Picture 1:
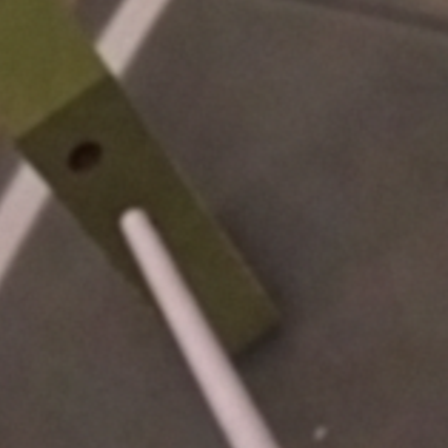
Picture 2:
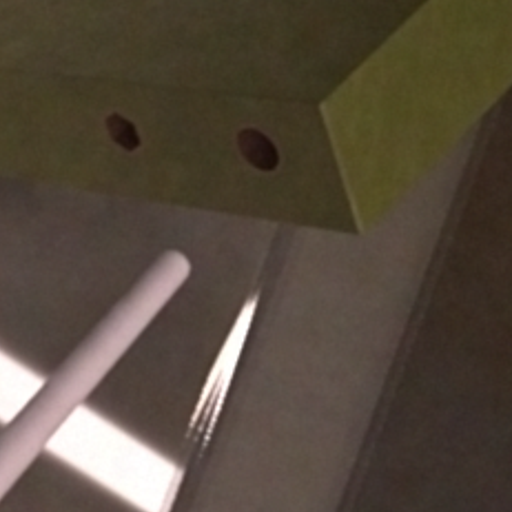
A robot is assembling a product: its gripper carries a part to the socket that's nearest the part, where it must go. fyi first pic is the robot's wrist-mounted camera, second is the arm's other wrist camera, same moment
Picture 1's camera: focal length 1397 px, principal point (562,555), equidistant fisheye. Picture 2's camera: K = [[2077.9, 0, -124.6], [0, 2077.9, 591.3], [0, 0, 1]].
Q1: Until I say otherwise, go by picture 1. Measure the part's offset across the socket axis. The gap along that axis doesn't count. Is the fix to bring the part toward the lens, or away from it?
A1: Away from the lens, 3.4 mm.
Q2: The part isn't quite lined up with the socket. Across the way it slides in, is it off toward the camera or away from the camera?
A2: toward
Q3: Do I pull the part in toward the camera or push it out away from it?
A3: Push it out away from the camera, 3.4 mm.
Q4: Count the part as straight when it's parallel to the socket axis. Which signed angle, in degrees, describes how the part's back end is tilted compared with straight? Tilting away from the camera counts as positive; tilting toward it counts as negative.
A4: -9°
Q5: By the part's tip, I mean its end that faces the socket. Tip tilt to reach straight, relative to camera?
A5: 9° toward the camera.
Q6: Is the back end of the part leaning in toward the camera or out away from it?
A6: toward
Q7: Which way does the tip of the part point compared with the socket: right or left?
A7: Right
